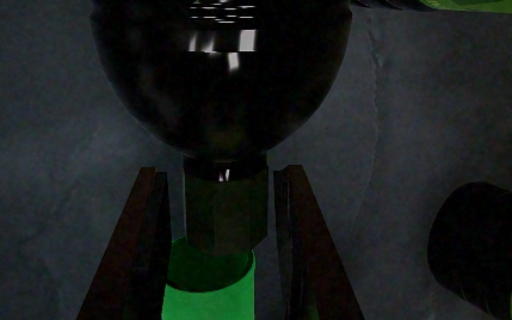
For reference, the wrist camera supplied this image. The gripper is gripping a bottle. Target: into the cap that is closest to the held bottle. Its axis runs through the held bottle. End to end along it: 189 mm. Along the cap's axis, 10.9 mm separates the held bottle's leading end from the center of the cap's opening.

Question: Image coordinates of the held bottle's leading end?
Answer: (225, 230)

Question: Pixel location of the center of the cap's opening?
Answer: (205, 259)

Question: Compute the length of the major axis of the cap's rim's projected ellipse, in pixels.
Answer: 88 px

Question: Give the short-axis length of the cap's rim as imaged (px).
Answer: 53 px

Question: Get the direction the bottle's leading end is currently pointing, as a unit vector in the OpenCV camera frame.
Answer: [0.00, 0.97, 0.26]

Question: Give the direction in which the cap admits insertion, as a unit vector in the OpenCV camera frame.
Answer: [0.04, 0.96, 0.27]

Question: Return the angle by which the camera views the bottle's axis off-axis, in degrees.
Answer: 58°

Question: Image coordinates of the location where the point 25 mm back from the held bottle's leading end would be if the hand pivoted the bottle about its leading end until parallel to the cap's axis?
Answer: (220, 151)

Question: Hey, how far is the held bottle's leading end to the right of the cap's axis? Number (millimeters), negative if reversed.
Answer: 6.5

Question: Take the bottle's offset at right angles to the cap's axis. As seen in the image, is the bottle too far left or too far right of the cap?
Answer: Too far right

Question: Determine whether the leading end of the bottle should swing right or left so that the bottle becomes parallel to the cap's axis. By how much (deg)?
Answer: Right, 2°

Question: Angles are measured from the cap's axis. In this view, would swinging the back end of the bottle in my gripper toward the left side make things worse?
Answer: No

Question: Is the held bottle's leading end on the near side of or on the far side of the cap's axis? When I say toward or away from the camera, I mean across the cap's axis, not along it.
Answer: Near side

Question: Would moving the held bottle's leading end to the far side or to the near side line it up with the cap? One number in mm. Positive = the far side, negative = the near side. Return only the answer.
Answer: 2.9
